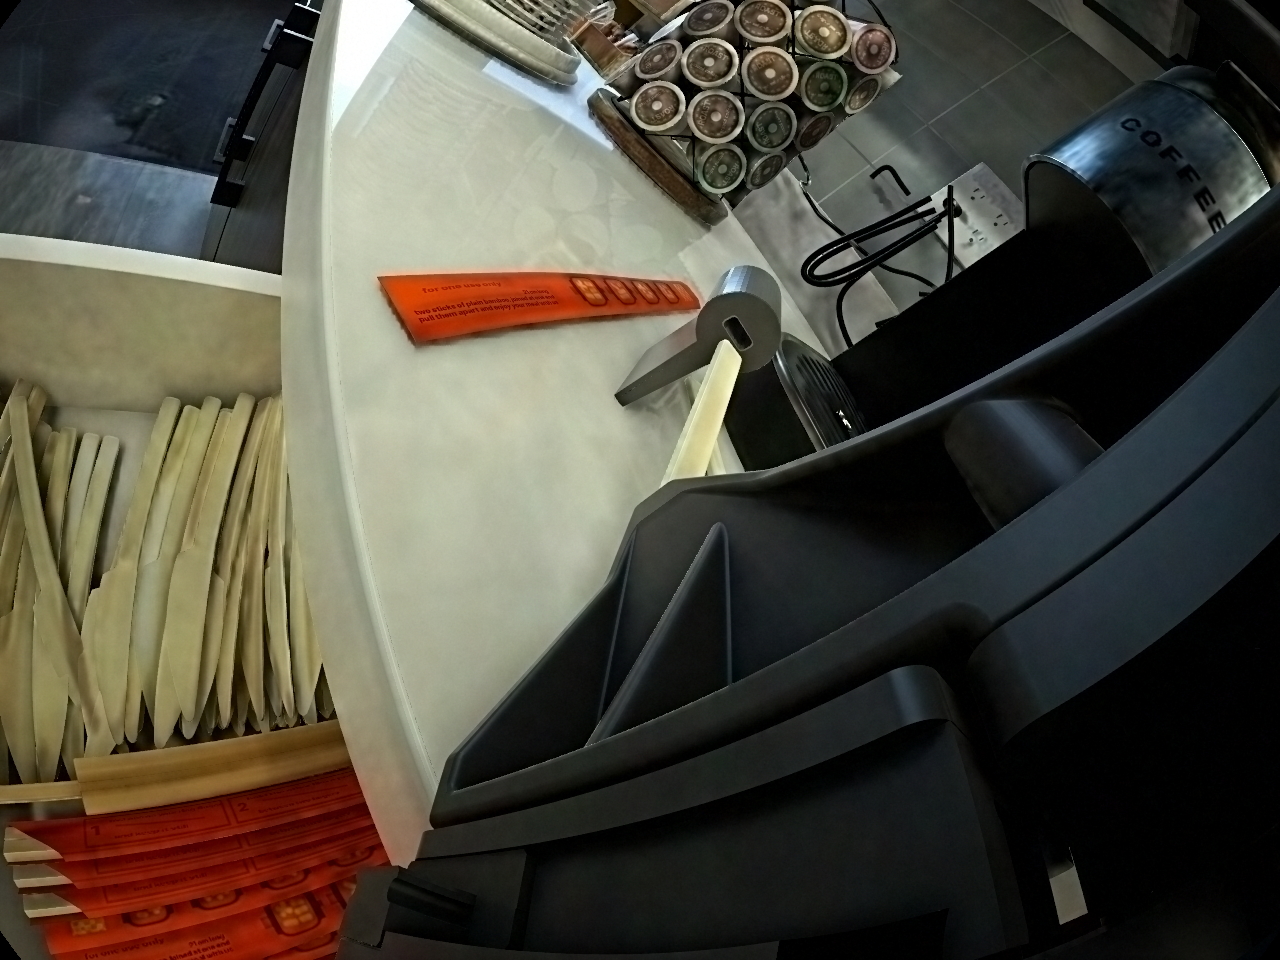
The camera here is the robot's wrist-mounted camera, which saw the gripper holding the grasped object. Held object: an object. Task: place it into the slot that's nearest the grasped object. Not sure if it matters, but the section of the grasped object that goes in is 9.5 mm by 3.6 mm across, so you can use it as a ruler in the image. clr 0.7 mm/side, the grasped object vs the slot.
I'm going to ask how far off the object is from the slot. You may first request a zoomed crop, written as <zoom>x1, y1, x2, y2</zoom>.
<zoom>670, 280, 810, 420</zoom>
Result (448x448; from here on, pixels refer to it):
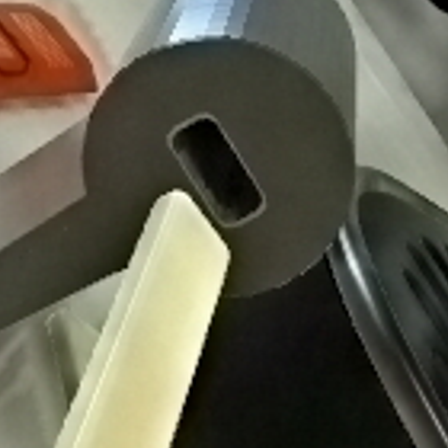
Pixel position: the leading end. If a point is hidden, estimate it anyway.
[195, 221]
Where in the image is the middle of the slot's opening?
[217, 171]
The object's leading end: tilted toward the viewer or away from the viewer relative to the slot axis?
Toward
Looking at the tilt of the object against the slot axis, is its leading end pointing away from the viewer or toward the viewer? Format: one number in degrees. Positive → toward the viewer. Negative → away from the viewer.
15
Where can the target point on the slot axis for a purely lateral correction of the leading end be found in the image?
[210, 195]
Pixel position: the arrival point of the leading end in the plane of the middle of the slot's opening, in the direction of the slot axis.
[203, 196]
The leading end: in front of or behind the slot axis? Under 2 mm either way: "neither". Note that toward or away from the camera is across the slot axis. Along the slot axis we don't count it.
Behind
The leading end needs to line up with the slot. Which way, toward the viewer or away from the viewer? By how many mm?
3.0 mm toward
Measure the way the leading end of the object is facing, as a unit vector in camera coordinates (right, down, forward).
[0.32, -0.71, 0.63]
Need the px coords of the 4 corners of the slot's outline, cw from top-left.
[166, 137], [209, 113], [267, 204], [224, 228]
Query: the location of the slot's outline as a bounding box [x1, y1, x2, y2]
[166, 113, 267, 228]
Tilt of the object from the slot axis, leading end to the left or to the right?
Right
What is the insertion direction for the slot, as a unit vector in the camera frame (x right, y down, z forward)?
[0.24, -0.53, 0.81]
